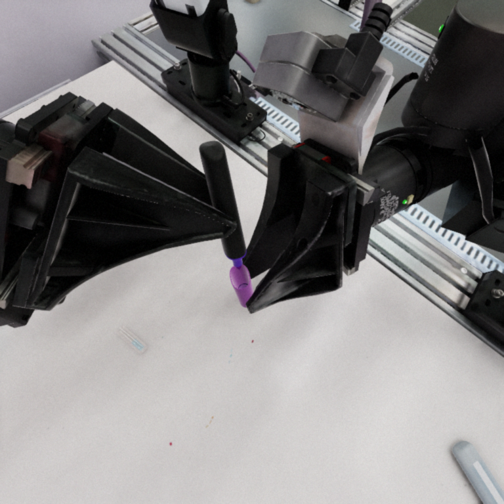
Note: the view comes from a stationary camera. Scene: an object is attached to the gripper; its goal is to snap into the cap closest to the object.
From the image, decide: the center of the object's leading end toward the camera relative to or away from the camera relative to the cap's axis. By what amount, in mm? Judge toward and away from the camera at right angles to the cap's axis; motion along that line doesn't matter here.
Away, 7.8 mm
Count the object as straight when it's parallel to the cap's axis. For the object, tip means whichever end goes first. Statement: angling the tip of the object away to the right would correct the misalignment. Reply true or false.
true
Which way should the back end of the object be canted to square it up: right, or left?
It should be canted left.
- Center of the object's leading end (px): (239, 268)
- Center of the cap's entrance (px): (239, 276)
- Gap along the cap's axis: 0.3 mm
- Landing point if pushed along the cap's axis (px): (239, 268)
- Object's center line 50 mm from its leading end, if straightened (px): (224, 223)
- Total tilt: 3 deg
